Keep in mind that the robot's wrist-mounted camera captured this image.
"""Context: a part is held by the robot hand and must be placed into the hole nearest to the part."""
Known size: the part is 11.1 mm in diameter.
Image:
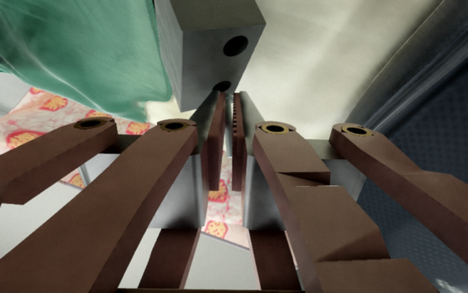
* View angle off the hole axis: 62°
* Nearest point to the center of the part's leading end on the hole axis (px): (224, 93)
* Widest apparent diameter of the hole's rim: 20 px
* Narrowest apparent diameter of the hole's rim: 10 px

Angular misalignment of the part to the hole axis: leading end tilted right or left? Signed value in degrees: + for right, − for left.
15

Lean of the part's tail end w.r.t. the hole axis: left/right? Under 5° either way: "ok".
Left
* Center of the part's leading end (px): (225, 95)
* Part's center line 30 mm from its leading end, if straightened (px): (244, 141)

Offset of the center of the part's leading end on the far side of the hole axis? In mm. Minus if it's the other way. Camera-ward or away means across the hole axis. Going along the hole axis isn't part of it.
2.4
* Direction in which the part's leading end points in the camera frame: [-0.12, -0.97, 0.20]
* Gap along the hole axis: 4.6 mm
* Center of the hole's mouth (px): (221, 87)
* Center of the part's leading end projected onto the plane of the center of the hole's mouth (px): (222, 89)
